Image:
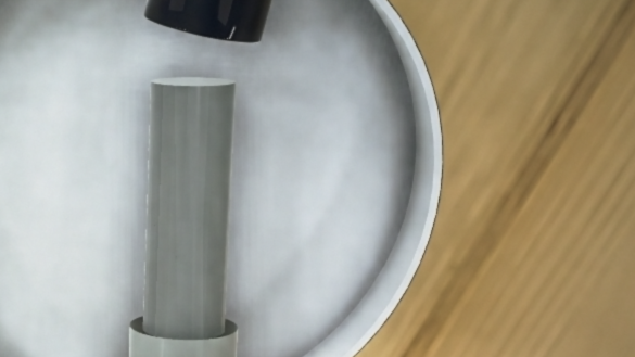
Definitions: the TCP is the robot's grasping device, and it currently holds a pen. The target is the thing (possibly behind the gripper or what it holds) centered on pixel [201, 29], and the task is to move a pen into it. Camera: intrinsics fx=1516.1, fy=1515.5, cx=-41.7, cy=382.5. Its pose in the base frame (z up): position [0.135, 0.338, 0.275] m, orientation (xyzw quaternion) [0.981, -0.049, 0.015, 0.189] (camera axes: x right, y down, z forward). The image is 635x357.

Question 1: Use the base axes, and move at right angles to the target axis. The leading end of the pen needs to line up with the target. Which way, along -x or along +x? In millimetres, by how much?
-x, 1 mm
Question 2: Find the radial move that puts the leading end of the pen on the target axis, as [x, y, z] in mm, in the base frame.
[-0.8, 0.2, 1.8]
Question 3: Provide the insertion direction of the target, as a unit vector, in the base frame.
[0.28, 0.96, 0.00]
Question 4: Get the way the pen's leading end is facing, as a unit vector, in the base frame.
[0.09, 0.99, -0.08]
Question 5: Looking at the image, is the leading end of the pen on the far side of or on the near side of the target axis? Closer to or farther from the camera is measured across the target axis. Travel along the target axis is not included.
far side
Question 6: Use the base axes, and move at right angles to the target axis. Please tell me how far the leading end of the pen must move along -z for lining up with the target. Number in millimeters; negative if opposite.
-2
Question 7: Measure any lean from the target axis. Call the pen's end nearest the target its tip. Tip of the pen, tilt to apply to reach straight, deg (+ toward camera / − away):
2°
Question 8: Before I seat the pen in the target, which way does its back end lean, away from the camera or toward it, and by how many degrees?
Toward the camera, by 2 degrees.
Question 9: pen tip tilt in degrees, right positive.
-12
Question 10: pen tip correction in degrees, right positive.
12
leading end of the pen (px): [193, 81]
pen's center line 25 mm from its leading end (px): [184, 311]
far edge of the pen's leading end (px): [194, 77]
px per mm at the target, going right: 9.7
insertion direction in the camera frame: [0.19, -0.92, -0.35]
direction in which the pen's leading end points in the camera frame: [-0.01, -0.96, -0.29]
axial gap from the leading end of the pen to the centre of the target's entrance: 6 mm
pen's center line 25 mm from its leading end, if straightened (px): [138, 303]
